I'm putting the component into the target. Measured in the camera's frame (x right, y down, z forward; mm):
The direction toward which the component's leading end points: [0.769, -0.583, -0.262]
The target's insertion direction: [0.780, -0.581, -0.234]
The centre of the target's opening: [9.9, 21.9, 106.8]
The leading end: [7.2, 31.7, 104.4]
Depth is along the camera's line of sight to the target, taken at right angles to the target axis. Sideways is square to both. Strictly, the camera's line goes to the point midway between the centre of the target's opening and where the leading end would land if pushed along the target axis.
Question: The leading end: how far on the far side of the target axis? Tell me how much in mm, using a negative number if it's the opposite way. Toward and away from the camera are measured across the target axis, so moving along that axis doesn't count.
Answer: -2
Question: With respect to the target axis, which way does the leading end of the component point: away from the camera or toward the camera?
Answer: Toward
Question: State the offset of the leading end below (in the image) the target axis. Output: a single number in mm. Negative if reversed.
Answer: 7
